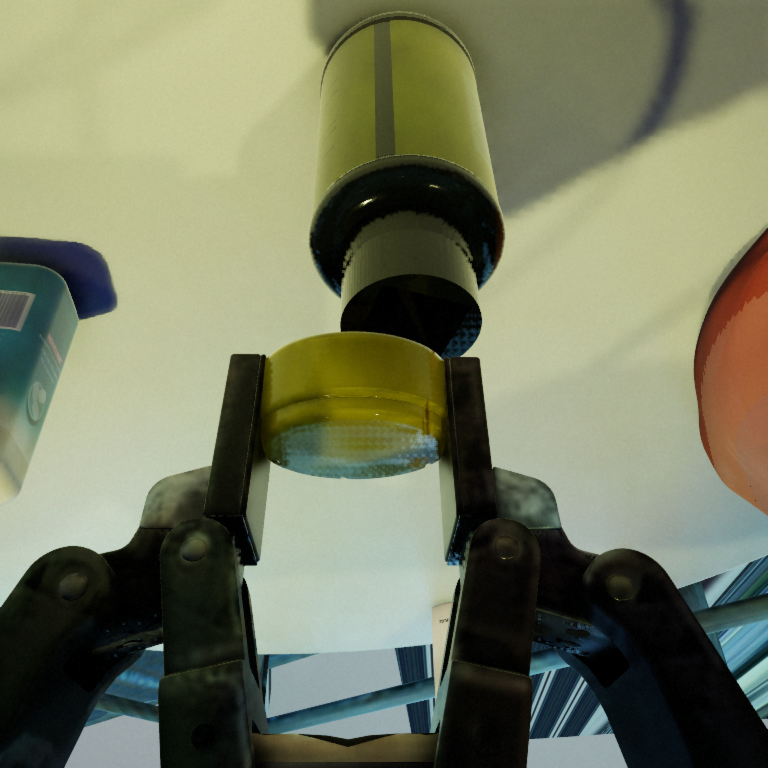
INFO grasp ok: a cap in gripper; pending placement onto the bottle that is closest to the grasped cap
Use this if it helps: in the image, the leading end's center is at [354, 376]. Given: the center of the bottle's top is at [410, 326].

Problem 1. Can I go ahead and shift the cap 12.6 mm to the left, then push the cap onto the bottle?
Not yet. That move goes the wrong way. Tilt the cap's back end 13.5° nearer to the camera, pivoting on its leading end. Move the cap 12.6 mm to the right. Then slide it straight on.
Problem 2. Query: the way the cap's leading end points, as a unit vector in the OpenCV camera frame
[-0.01, -0.91, 0.42]
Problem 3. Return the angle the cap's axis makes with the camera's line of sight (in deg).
64.4°
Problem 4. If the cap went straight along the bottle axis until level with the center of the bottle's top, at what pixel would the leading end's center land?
[355, 324]
